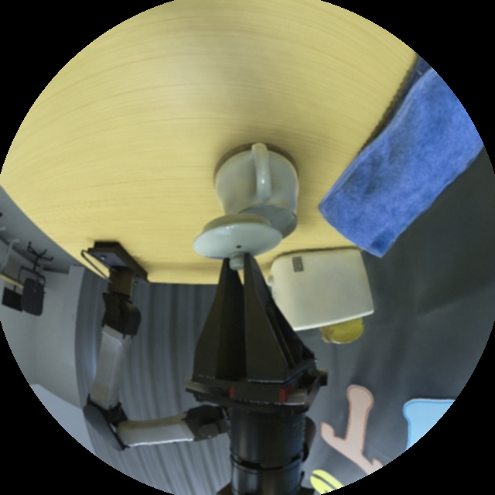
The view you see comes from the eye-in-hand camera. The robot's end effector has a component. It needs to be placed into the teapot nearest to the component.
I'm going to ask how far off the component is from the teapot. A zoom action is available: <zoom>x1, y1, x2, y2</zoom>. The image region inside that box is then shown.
<zoom>110, 90, 340, 320</zoom>
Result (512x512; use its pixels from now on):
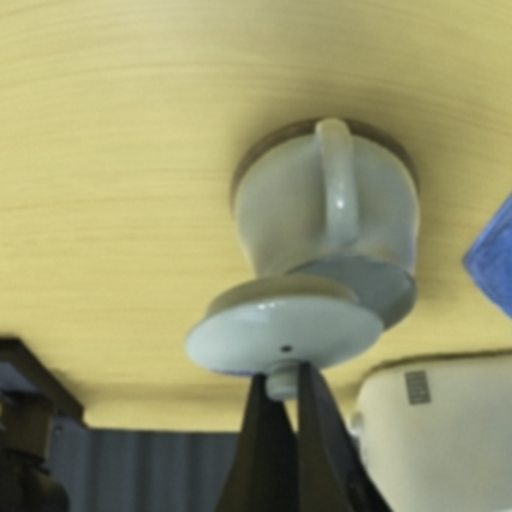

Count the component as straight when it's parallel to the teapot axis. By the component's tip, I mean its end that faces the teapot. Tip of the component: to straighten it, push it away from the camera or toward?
Away

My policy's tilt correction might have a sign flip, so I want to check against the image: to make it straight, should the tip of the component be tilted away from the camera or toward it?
The tip should be tilted away from the camera.

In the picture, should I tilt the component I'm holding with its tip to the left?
No

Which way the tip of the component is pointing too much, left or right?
It points too much to the left.

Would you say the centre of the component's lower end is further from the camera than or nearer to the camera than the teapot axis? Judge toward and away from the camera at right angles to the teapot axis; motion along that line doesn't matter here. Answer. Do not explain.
Nearer

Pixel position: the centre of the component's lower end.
(281, 313)

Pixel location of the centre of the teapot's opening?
(339, 307)

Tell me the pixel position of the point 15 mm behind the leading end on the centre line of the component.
(285, 356)

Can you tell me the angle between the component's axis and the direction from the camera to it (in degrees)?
64

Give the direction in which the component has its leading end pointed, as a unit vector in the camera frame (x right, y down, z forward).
[-0.12, -0.93, 0.35]

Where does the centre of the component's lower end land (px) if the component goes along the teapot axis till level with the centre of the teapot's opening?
(280, 281)
